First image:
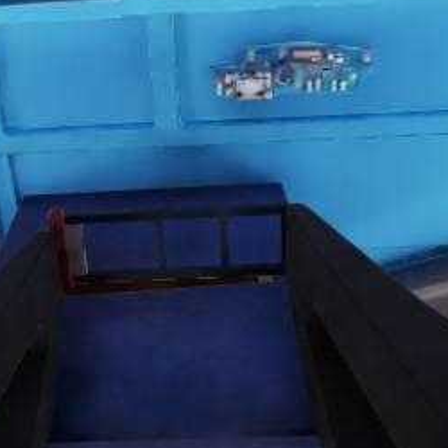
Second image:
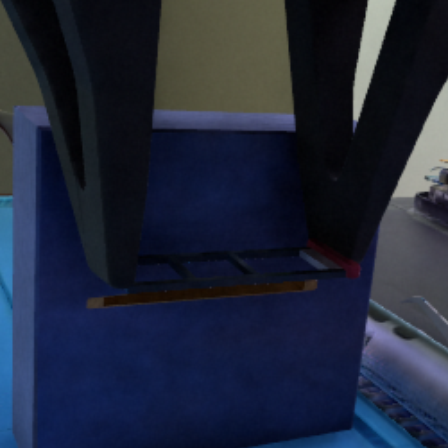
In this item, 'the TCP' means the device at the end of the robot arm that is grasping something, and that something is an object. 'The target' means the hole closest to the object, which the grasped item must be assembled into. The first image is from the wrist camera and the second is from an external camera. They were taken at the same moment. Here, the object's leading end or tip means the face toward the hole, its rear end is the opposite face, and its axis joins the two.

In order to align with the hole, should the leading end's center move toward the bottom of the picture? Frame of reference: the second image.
Yes
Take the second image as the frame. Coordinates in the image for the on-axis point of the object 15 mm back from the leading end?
(251, 277)
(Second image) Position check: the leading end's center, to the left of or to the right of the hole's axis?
Left
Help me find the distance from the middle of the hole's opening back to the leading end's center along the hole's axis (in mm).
11 mm
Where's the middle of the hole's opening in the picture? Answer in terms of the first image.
(156, 286)
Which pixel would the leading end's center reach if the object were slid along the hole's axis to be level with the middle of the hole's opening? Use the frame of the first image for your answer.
(177, 332)
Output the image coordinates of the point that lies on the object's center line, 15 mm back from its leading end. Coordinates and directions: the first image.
(168, 212)
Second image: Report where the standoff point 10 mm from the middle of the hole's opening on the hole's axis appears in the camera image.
(230, 307)
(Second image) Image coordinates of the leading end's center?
(216, 248)
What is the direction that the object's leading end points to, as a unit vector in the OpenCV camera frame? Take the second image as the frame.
[-0.46, -0.31, 0.83]
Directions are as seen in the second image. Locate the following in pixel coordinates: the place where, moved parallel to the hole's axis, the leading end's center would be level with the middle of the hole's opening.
(194, 231)
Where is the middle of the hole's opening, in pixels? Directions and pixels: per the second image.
(210, 289)
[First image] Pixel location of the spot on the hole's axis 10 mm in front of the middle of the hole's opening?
(152, 245)
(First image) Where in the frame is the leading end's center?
(173, 285)
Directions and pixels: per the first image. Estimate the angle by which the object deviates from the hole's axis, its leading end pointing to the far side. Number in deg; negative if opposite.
-0.2
